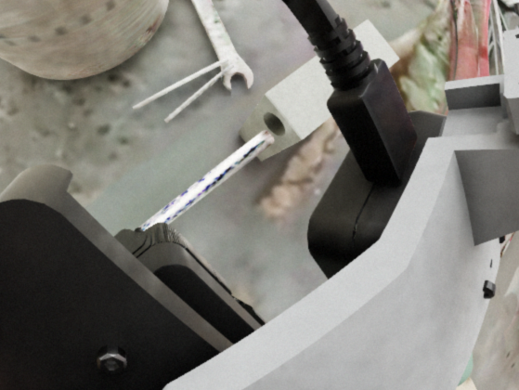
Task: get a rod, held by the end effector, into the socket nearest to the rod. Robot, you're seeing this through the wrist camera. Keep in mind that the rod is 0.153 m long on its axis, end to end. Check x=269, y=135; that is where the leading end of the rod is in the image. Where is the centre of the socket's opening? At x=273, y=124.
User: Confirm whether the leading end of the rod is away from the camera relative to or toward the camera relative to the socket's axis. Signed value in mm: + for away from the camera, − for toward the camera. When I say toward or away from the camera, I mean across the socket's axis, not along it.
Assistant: 0
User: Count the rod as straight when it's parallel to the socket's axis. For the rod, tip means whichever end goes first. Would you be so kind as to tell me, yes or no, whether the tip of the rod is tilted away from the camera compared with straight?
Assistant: No
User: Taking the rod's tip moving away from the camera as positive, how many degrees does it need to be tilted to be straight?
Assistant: 6°
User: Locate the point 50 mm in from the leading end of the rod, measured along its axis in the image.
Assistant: x=168, y=213
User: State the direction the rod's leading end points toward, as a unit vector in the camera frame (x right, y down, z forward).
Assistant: [0.79, -0.61, -0.12]
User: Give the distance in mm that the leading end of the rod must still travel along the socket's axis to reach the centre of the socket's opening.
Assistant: 5 mm
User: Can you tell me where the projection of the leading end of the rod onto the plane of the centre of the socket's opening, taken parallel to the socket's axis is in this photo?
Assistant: x=278, y=128
